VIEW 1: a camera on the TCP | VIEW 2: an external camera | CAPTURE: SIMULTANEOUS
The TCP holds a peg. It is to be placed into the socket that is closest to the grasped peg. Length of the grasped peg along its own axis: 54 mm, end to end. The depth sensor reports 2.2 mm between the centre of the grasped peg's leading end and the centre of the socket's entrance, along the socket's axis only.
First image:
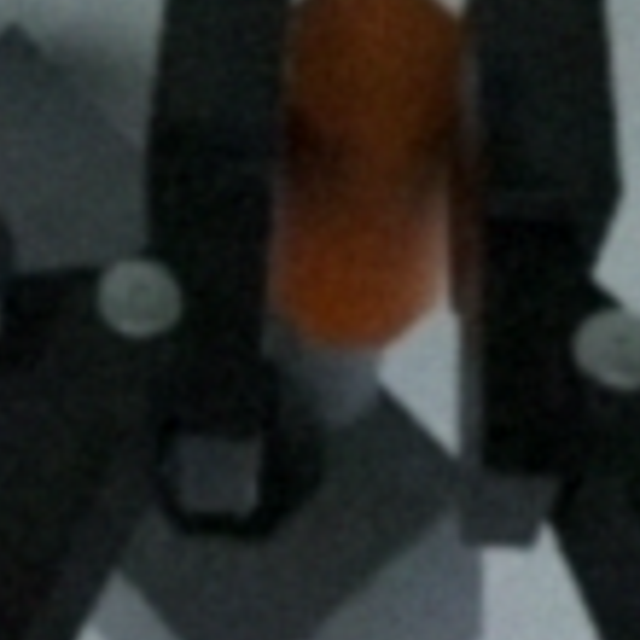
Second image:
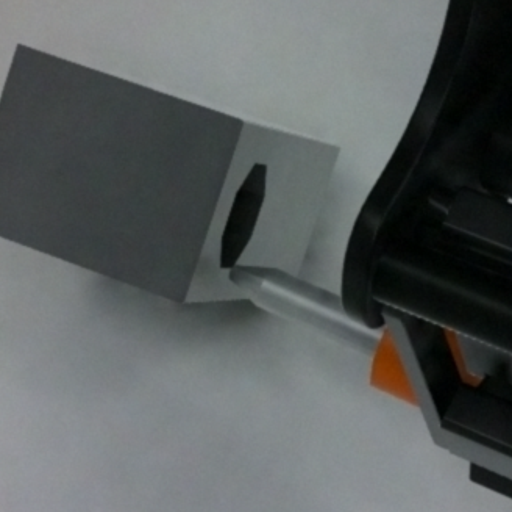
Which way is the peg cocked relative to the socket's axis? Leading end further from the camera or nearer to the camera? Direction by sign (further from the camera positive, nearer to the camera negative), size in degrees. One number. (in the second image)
3
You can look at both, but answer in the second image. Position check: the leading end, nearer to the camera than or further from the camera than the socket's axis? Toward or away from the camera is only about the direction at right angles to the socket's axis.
nearer
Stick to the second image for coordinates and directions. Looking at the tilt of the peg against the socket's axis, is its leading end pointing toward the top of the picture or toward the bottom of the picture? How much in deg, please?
up, 4 deg
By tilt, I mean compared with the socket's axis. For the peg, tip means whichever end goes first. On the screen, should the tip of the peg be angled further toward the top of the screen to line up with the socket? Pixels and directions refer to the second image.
No
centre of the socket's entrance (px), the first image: (227,443)
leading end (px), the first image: (335,416)
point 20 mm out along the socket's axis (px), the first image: (205,332)
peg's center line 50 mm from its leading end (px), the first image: (368,89)
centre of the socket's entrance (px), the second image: (243,216)
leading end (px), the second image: (231,271)
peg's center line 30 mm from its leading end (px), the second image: (416,353)
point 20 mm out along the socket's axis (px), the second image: (368,260)
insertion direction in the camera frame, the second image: [-0.91, -0.33, 0.27]
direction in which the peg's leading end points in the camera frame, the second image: [-0.86, -0.39, 0.32]
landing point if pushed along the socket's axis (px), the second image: (217,266)
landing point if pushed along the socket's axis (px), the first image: (337,427)
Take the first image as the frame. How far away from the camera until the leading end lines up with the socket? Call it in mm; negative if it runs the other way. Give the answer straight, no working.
0
